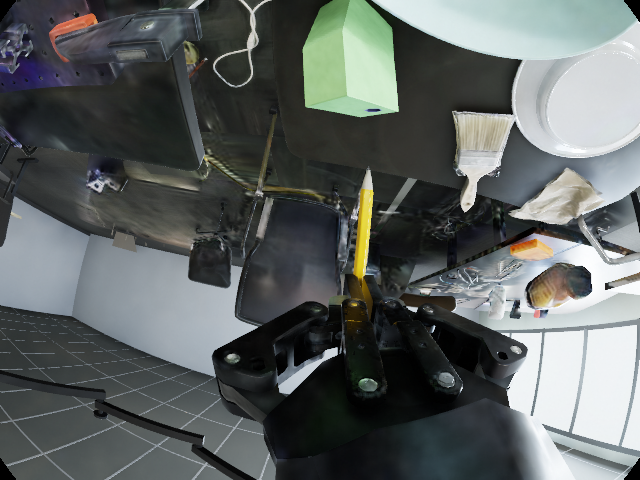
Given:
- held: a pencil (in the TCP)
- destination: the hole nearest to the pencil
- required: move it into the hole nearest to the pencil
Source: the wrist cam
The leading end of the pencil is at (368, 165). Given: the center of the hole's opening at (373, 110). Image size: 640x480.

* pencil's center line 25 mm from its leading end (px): (365, 208)
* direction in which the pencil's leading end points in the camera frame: [0.05, -0.96, -0.29]
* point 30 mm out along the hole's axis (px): (375, 159)
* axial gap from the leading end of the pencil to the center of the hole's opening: 33.5 mm
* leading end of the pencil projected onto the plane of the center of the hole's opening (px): (366, 109)
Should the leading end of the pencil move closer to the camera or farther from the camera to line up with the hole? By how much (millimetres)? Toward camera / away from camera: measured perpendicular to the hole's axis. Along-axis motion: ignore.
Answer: Can't tell exactly from this view: probably between 0.0 mm and 13.0 mm farther. I'd look again from closer, or from another side.
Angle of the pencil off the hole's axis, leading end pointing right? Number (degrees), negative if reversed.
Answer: 6
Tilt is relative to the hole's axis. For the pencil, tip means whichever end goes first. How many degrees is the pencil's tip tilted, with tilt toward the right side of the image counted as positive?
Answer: 6°
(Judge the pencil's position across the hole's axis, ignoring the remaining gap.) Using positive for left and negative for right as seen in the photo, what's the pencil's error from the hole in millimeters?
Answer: +4.1 mm
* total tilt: 6°
